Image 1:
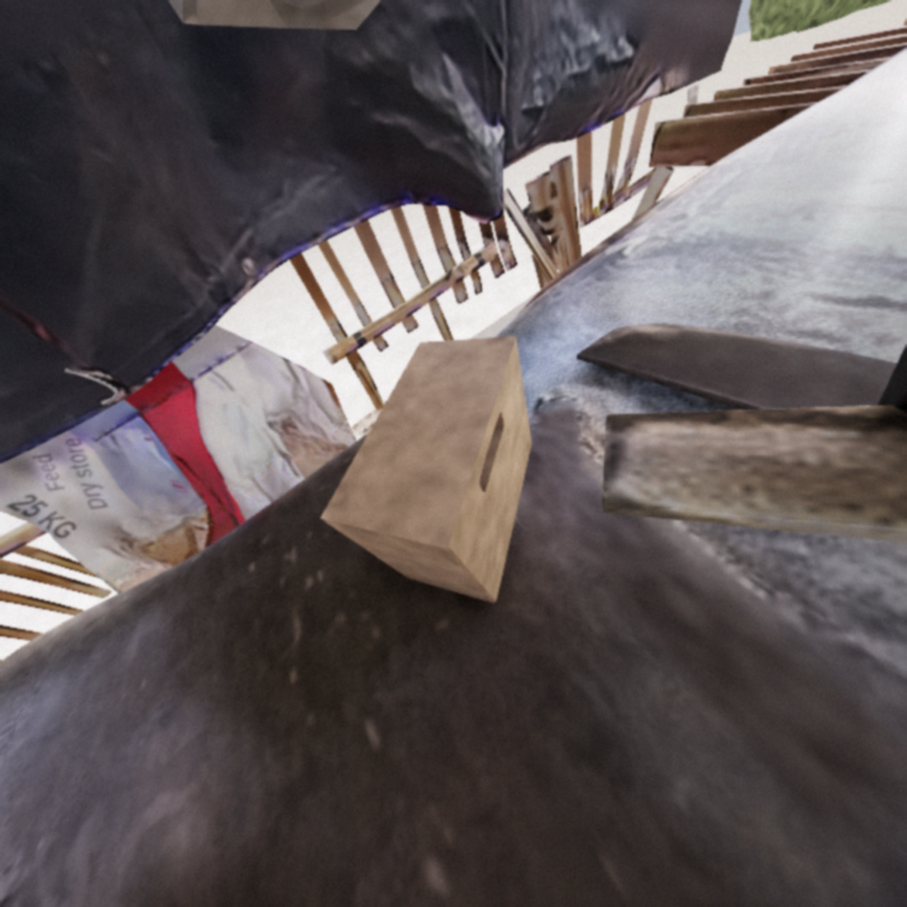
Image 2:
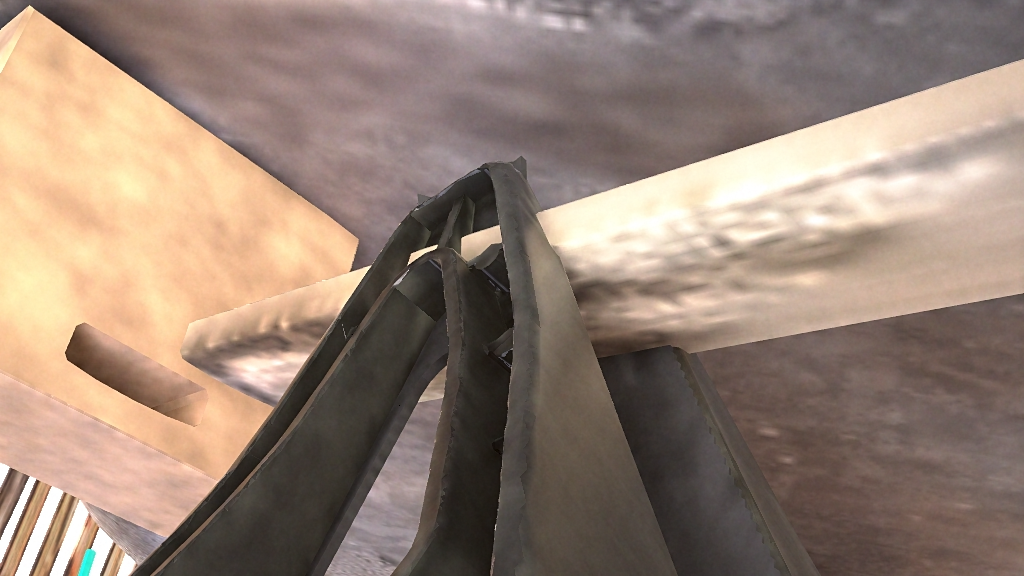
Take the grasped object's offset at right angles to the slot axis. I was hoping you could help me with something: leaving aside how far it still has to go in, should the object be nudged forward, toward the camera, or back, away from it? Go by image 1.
back
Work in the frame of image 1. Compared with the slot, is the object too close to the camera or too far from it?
Too close
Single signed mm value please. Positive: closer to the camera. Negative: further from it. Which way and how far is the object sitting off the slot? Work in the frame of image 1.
5
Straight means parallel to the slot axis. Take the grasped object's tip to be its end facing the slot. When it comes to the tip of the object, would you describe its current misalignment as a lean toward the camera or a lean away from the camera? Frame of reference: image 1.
Away
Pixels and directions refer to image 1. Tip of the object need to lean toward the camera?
Yes
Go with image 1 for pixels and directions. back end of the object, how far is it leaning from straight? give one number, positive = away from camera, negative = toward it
-3.6°
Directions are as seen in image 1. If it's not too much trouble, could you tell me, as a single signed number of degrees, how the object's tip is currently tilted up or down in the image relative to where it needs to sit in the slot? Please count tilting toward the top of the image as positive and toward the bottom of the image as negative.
-3.9°
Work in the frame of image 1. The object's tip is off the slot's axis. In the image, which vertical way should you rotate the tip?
Up
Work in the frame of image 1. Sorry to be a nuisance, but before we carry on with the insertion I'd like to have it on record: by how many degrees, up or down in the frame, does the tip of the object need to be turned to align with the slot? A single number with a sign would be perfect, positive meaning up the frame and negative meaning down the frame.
+3.9°
